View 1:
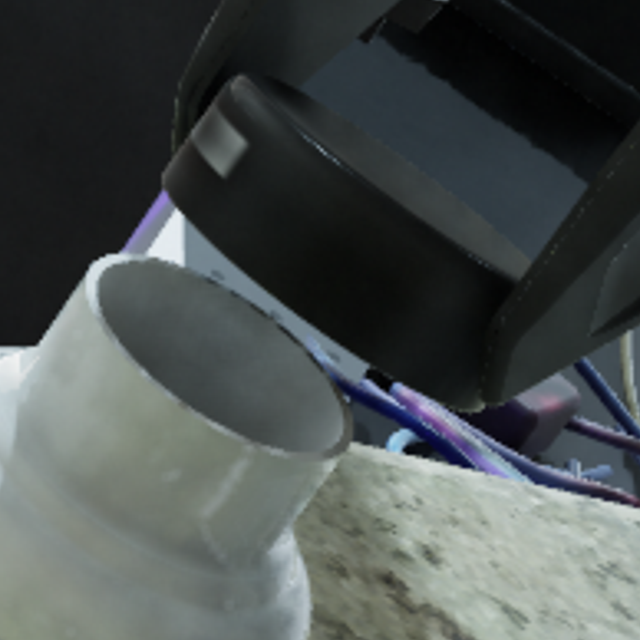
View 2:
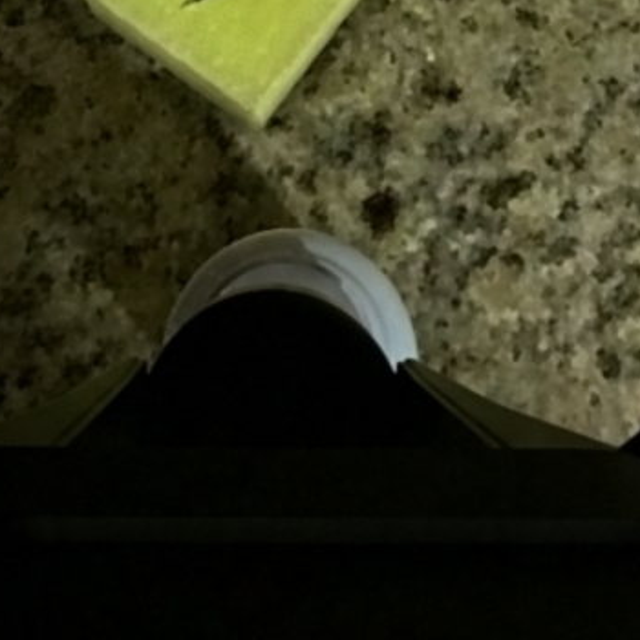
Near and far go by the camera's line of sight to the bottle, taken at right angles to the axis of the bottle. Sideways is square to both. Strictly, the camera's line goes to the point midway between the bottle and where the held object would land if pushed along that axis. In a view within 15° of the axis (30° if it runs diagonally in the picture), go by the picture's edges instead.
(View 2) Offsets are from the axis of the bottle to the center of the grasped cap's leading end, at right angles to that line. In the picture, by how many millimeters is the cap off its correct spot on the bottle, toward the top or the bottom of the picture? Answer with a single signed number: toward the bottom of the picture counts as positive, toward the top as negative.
+10 mm

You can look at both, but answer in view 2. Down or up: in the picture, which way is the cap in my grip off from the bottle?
down

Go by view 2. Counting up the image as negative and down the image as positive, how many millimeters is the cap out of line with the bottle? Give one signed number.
+10 mm

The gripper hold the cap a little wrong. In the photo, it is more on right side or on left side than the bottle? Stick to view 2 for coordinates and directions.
Left side

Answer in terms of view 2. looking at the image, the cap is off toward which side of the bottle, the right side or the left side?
the left side

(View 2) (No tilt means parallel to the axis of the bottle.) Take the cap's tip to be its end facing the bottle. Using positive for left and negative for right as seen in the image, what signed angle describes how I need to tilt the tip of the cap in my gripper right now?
-3°

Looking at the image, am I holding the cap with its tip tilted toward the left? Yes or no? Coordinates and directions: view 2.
Yes

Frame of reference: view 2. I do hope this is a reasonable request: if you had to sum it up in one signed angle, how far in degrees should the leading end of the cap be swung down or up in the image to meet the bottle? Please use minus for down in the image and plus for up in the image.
-13°

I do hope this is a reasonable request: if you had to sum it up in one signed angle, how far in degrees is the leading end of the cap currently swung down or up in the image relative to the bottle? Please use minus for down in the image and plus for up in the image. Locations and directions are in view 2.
+13°

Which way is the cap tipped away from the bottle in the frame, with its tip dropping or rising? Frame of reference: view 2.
rising
